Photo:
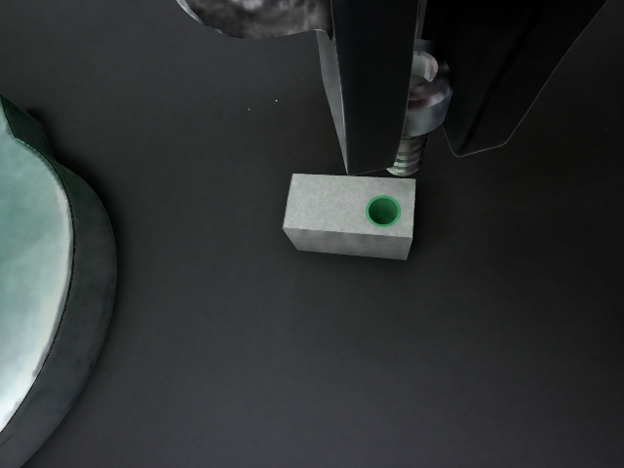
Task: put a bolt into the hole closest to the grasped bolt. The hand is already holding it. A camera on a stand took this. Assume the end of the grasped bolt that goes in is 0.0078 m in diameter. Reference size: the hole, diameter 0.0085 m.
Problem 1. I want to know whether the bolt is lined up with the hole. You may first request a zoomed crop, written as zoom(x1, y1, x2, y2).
zoom(280, 40, 550, 310)
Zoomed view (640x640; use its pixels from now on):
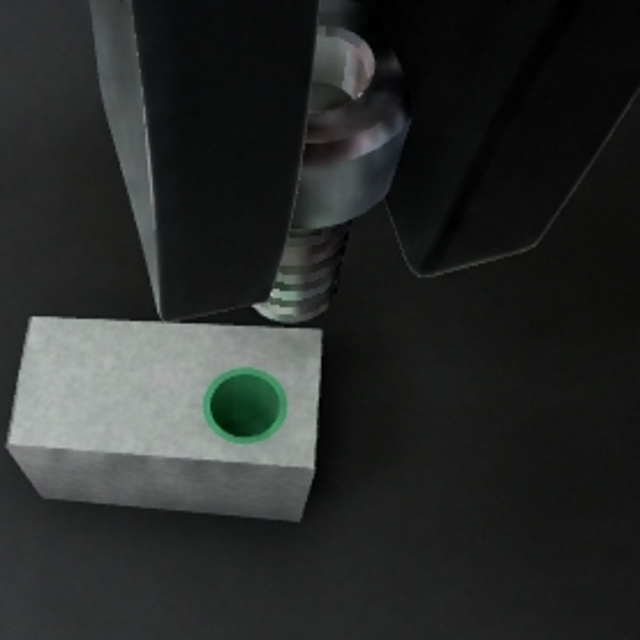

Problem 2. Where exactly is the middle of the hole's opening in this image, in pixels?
(244, 405)

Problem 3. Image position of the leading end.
(291, 282)

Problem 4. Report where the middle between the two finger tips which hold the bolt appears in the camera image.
(301, 170)

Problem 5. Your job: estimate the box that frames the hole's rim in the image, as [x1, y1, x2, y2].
[209, 374, 280, 437]

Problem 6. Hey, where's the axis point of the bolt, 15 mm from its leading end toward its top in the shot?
(304, 169)

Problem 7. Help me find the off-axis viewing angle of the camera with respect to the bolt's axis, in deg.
32

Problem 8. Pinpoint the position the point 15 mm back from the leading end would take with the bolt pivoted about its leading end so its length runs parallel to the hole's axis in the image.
(305, 169)

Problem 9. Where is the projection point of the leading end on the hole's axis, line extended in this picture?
(250, 265)

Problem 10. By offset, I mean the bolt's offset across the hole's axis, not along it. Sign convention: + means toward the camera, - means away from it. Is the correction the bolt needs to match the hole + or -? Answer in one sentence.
The correction is -.

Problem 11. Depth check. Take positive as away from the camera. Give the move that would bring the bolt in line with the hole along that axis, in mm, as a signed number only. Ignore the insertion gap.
+1.6

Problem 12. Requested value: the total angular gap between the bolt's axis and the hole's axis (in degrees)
0
